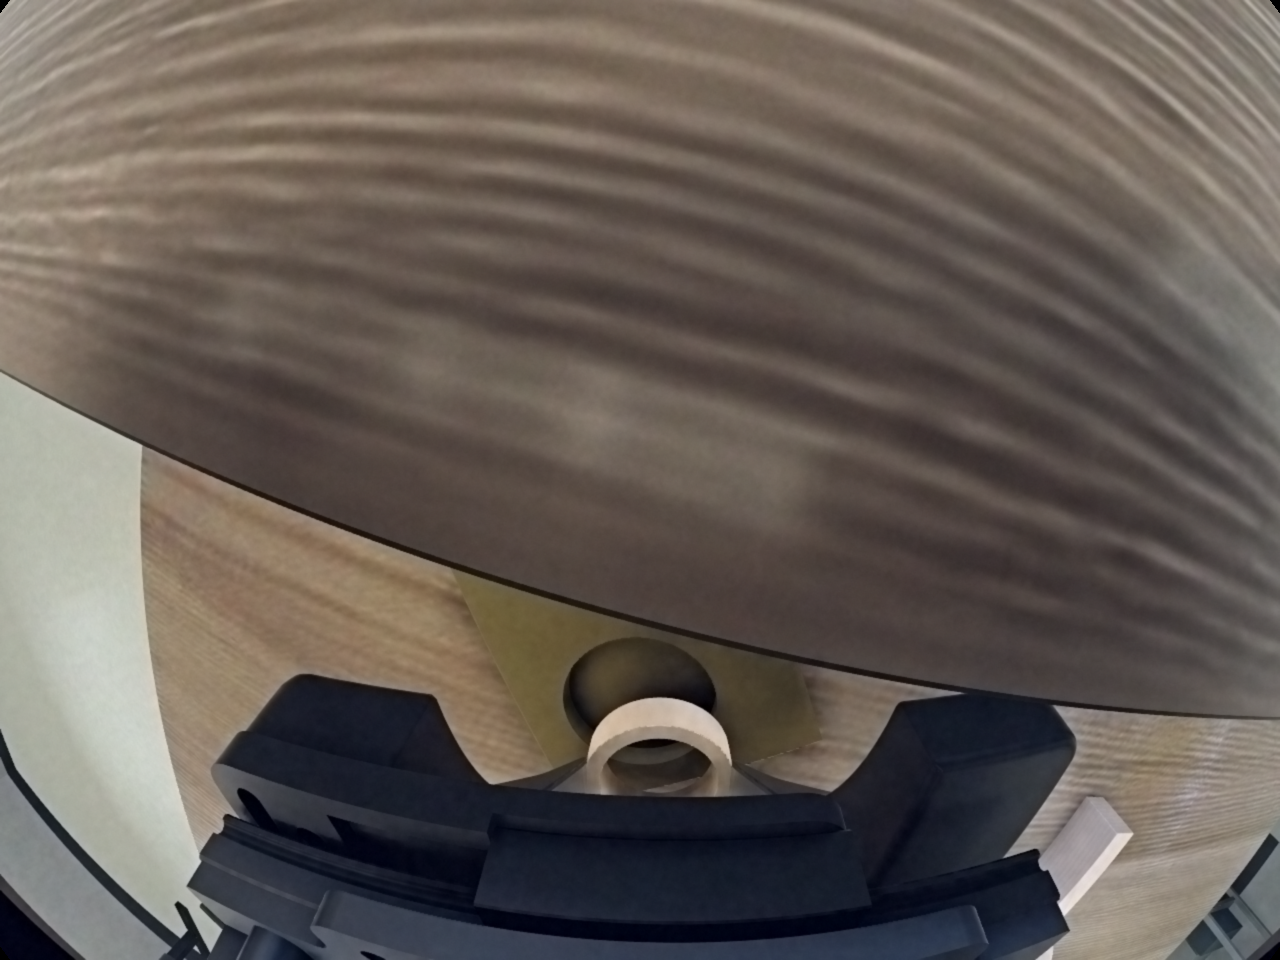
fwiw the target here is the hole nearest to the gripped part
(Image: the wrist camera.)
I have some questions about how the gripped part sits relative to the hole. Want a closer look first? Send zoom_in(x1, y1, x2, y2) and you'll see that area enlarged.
zoom_in(480, 510, 800, 830)
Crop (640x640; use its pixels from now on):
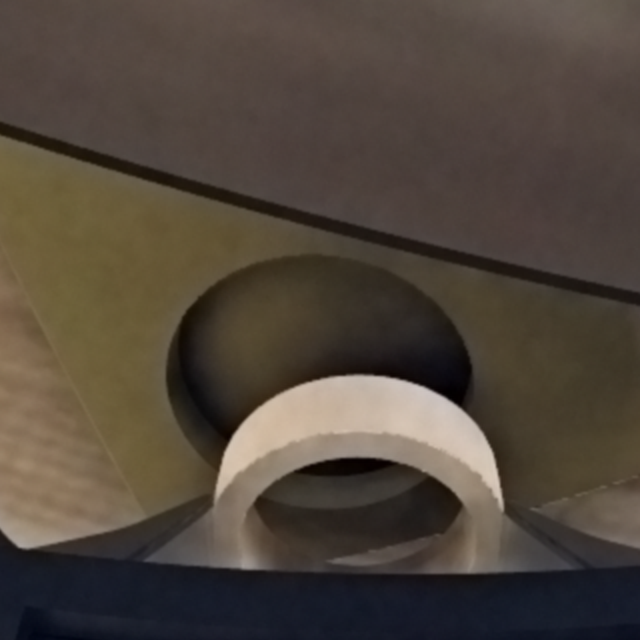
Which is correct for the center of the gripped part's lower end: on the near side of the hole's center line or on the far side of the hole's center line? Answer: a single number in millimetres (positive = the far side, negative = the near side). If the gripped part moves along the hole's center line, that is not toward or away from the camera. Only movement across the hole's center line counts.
13.2
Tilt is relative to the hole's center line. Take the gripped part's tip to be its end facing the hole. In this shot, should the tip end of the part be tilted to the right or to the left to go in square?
It should be tilted to the right.
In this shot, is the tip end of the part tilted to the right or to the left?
It's tilted to the left.
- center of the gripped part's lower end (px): (358,486)
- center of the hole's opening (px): (317,391)
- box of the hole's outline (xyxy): [167, 254, 473, 509]
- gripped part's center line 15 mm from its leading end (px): (357,548)
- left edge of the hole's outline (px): (165,366)
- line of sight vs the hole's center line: 33 degrees
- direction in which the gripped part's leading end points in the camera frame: [0.04, -0.15, 0.99]
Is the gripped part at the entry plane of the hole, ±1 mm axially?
no
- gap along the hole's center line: 5.3 mm
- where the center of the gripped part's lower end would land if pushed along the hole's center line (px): (360,466)
